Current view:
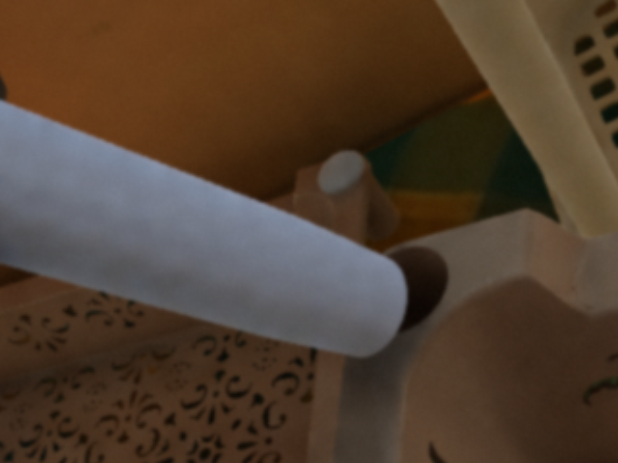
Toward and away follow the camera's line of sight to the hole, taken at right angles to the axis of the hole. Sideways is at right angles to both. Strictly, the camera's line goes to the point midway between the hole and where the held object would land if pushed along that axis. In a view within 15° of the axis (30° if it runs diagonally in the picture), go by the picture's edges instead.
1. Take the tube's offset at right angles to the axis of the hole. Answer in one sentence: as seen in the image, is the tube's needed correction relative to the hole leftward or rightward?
Its needed correction is rightward.
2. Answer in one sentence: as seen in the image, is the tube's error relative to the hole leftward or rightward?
Its error is leftward.
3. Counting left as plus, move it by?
-5 mm
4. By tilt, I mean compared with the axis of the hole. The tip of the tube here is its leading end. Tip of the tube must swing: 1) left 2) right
1
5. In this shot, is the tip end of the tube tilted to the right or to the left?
It's tilted to the right.
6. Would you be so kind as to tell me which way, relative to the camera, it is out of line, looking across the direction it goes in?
Toward the camera
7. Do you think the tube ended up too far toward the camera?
Yes
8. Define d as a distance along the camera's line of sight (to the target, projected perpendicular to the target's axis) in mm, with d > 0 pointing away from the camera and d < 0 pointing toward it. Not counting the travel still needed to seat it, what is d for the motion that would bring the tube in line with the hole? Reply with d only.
6
